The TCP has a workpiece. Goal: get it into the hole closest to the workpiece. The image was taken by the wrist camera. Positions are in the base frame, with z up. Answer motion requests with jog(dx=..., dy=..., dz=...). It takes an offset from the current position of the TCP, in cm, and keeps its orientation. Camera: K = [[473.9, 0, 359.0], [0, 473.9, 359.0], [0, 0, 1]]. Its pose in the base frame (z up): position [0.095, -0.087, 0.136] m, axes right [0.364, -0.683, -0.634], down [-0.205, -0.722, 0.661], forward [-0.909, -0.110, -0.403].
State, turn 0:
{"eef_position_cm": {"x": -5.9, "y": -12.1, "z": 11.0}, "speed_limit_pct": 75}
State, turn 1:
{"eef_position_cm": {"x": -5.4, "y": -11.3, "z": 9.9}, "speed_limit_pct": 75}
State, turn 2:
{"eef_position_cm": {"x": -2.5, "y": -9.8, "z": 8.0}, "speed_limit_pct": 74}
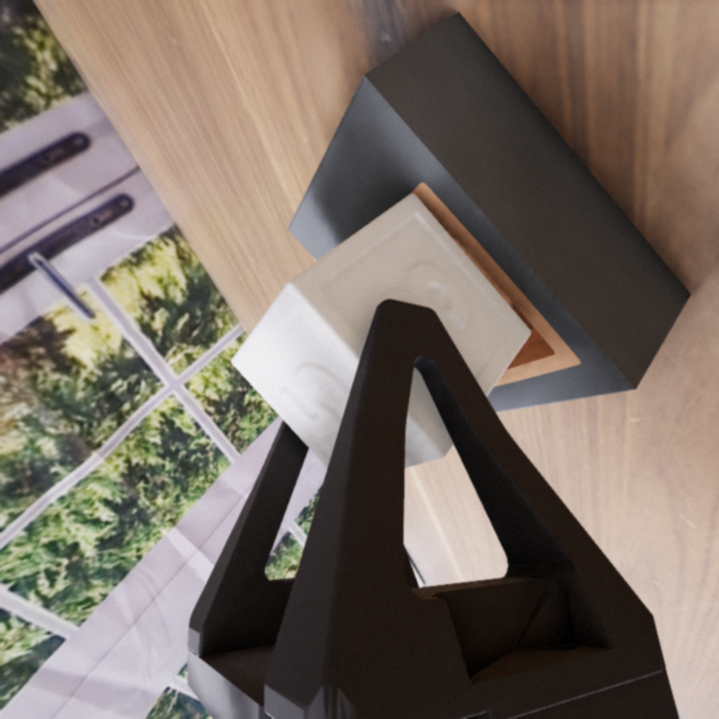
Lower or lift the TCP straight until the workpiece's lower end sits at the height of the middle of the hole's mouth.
jog(dx=0.0, dy=0.0, dz=-0.7)
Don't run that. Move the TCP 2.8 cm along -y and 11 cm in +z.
jog(dx=0.0, dy=-2.8, dz=11.0)
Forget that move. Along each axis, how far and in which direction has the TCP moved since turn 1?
{"x": 2.9, "y": 1.5, "z": -1.9}
